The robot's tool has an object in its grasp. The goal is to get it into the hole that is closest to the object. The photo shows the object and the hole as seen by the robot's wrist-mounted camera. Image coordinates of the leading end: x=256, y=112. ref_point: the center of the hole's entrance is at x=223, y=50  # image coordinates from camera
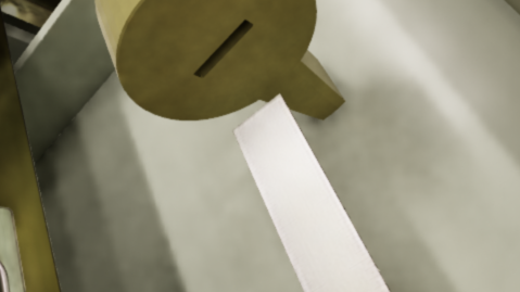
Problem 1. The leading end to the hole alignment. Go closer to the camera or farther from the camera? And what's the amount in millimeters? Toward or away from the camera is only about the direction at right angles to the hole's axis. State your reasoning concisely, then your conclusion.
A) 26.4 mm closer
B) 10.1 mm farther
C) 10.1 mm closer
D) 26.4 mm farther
Leading end at x=256, y=112, hole at x=223, y=50
Gap along the axis ≈ 13.9 mm
Pushed straight in, it lands at x=243, y=88
Its miss has a component of 43.6 px farther from the camera
Scale that way ≈ 1.65 px/mm
Offset = 43.6 / 1.65 = 26.4 mm
=> A
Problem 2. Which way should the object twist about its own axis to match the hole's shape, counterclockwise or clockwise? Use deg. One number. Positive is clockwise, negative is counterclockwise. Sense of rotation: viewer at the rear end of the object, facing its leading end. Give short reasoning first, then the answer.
Across its leading end, its midline runs from x=232, y=130 to x=280, y=93
Matched to the hole, that would run from x=235, y=132 to x=278, y=91
So it's rolled about 8° clockwise
=> -8
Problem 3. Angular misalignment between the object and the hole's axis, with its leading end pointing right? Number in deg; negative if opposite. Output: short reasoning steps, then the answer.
Leading end at x=256, y=112
50 mm back along its center line: x=305, y=210
If it were straight, that would be at x=310, y=213
The difference has a component of 3.3 px left
At about 2.81 px/mm, that's 3.3 / 2.81 = 1.2 mm
Its rear end leans asin(1.2 / 50) = 1° that way, so its leading end points right
=> 1
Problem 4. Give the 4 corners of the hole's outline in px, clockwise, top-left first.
x=245, y=19, x=254, y=24, x=202, y=78, x=193, y=74
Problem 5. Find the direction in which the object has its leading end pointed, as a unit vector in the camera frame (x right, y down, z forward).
[-0.35, -0.75, 0.56]
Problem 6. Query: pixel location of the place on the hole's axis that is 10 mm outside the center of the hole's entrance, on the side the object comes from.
x=232, y=68
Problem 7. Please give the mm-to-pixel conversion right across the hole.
2.7
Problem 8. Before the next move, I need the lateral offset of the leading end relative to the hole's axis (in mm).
26.4
